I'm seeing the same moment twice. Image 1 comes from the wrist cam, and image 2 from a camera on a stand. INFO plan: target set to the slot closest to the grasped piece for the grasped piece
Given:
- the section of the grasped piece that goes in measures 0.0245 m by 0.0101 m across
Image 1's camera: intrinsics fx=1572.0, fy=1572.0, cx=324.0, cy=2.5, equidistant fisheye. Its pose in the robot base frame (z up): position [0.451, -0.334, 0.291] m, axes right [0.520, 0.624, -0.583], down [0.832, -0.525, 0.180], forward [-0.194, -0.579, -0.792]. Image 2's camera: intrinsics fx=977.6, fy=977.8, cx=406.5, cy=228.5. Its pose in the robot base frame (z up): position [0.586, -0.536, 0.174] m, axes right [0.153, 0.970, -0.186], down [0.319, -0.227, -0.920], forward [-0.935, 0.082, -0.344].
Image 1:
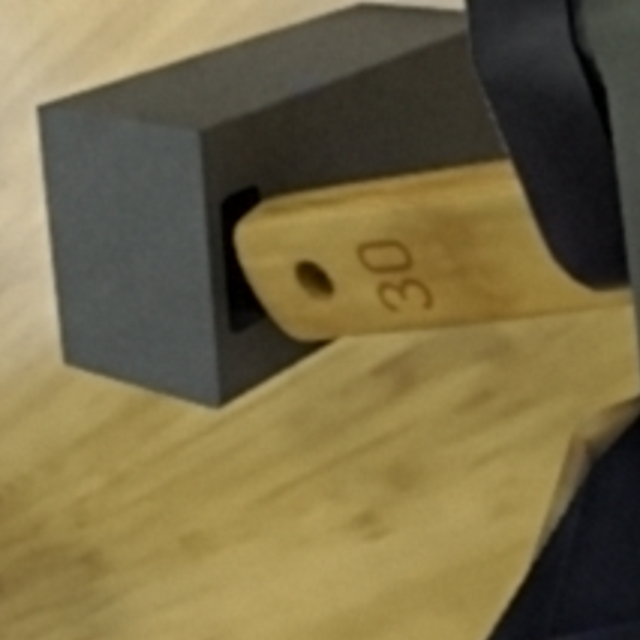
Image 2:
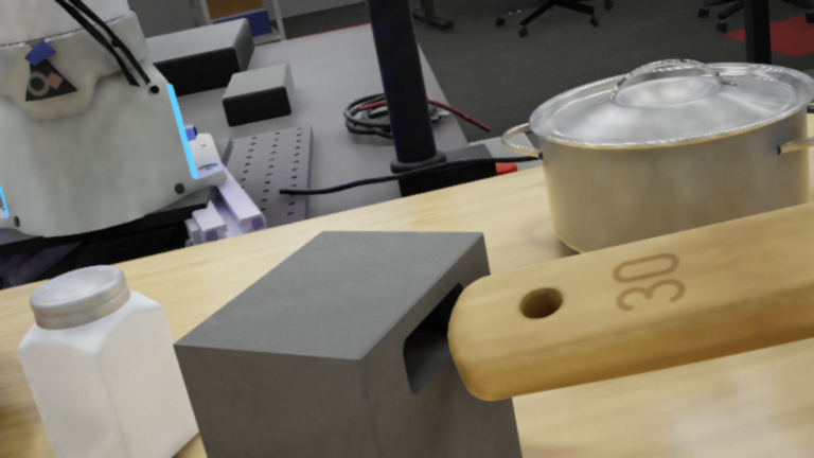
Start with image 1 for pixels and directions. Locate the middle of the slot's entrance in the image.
(244,259)
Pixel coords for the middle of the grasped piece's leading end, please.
(263,273)
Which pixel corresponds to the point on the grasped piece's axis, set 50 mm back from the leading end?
(484,242)
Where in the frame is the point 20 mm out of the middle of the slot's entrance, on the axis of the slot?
(339,279)
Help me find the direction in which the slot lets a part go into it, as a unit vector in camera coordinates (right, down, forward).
[-0.81, -0.07, 0.58]
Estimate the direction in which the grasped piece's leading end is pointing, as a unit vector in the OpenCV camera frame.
[-0.69, 0.21, 0.69]
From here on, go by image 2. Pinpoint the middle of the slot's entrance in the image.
(438,336)
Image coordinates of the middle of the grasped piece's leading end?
(452,343)
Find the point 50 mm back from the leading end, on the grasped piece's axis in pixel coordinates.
(744,286)
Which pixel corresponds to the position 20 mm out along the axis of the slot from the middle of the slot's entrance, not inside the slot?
(542,343)
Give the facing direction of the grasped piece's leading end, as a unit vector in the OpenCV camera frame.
[-0.94, 0.22, 0.26]
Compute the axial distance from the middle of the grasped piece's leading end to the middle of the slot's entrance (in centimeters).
0.38 cm
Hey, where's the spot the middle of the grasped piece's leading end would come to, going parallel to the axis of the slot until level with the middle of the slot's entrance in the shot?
(433,342)
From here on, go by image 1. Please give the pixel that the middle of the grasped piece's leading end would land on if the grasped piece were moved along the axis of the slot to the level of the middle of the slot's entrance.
(245,269)
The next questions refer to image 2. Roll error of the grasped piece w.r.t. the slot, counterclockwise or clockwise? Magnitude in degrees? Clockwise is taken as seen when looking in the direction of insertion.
counterclockwise, 15°
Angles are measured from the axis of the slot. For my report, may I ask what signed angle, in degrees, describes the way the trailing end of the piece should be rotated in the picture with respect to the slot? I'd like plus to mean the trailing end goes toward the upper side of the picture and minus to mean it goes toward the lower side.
-14°
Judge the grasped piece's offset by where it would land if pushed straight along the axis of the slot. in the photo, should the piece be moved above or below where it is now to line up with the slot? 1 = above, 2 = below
1
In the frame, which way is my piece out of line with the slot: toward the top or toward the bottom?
bottom
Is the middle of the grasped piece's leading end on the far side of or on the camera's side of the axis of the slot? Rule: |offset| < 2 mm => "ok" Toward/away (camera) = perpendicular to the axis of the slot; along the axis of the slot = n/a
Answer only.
ok
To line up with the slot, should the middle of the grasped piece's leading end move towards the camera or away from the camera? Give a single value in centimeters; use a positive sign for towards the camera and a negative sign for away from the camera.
-0.15
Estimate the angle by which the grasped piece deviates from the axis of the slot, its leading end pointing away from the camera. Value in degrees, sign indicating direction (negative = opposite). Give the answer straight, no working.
-12
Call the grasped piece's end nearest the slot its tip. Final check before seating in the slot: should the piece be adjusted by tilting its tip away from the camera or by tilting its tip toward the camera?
It should be adjusted by tilting its tip 12° away from the camera.
